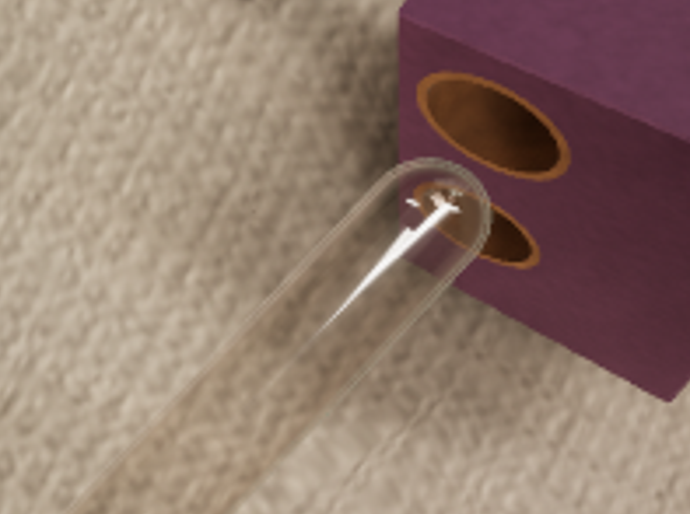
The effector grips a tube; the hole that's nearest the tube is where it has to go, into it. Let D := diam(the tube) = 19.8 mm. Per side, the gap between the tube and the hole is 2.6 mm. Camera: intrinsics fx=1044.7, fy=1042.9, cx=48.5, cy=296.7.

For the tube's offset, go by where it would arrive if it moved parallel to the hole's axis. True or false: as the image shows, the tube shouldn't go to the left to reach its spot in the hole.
False

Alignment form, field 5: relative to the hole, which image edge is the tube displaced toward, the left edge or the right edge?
Right edge

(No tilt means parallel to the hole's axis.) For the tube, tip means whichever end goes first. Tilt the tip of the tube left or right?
Left

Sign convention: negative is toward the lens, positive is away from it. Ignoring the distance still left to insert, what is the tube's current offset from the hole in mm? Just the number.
-6

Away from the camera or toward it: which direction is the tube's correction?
Away from the camera.
